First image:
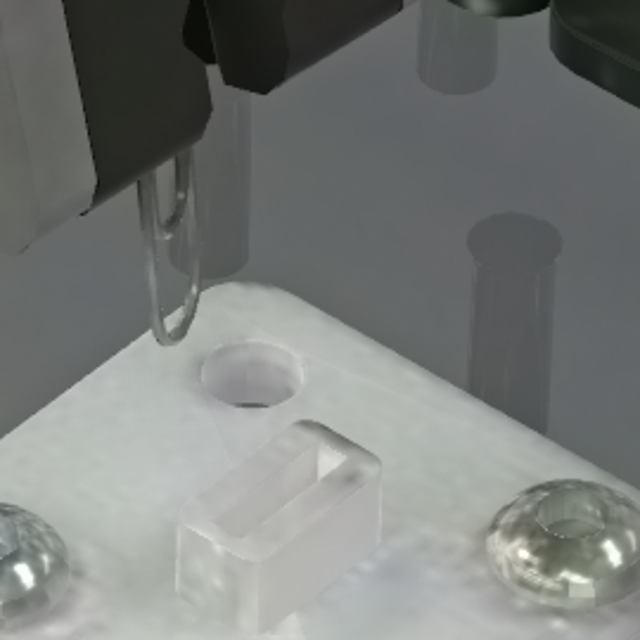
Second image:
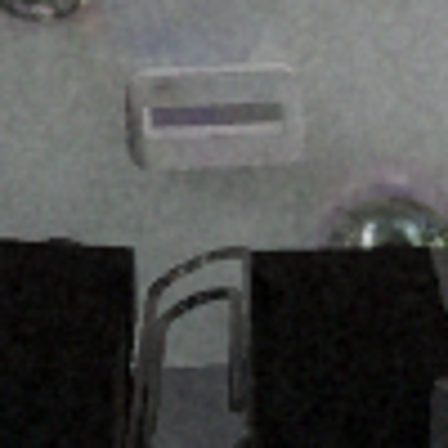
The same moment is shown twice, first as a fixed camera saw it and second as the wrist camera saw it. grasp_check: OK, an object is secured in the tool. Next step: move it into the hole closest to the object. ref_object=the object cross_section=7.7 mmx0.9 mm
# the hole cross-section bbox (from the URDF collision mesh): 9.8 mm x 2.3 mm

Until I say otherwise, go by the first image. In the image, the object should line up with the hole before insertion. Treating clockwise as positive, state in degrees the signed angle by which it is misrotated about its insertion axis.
-21°
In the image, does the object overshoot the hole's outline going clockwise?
No.
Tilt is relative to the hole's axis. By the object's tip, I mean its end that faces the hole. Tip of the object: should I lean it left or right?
Left.
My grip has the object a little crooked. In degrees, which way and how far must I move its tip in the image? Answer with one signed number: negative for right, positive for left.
5°
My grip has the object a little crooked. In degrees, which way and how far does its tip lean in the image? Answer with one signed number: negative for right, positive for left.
-5°
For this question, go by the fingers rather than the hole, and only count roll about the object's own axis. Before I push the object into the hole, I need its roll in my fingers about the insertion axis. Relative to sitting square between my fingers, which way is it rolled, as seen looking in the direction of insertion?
Counterclockwise
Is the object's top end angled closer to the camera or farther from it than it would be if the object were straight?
It's angled farther from the camera.
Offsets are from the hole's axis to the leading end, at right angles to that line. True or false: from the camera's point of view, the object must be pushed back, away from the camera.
False
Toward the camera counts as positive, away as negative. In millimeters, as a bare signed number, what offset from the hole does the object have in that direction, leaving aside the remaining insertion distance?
-6.7
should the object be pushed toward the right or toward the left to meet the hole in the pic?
toward the right
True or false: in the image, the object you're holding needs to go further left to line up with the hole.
False
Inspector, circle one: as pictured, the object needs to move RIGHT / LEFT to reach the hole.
Right
